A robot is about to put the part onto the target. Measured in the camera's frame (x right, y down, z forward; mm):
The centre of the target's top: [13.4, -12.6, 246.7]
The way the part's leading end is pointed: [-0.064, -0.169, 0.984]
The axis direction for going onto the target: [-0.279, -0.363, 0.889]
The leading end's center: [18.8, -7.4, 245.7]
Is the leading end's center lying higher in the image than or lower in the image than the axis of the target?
lower
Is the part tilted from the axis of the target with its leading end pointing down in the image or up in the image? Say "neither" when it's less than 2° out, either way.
down
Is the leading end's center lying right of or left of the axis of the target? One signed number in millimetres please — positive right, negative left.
4.4
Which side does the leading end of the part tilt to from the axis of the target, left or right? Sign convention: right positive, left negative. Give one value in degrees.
12
